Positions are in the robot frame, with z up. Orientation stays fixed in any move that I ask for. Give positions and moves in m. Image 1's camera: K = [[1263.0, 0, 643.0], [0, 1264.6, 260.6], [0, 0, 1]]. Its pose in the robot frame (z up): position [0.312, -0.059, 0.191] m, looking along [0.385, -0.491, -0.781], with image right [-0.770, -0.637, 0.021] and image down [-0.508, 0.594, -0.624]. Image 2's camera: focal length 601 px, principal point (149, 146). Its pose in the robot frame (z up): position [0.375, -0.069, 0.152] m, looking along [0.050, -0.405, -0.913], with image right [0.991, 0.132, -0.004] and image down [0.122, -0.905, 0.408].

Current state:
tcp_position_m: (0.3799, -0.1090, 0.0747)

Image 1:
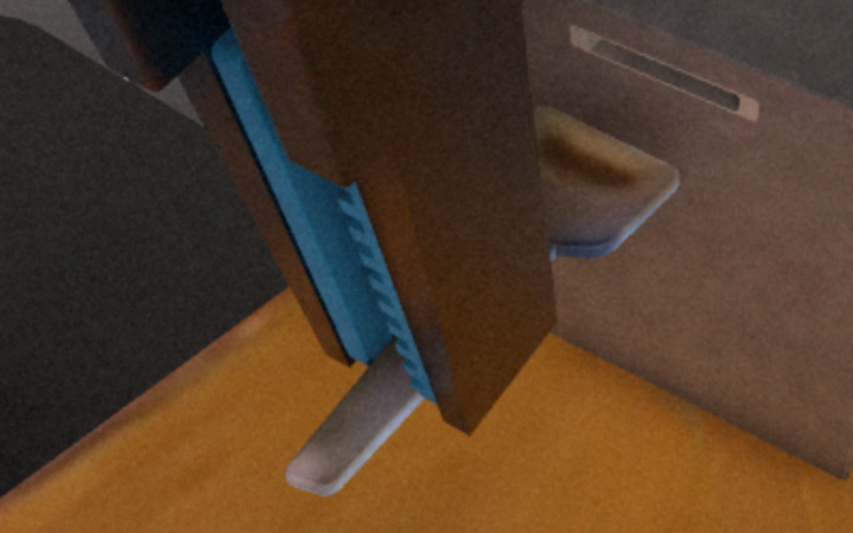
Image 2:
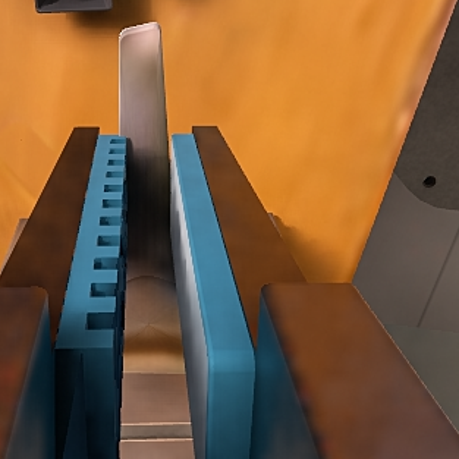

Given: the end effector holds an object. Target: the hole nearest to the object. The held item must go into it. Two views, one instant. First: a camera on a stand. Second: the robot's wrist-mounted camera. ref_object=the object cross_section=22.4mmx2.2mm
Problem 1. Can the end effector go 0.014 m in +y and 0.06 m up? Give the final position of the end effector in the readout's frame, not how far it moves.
(0.3799, -0.0950, 0.1347)

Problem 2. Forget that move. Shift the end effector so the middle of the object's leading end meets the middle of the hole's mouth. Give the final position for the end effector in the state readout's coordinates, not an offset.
(0.3816, -0.1213, 0.0762)
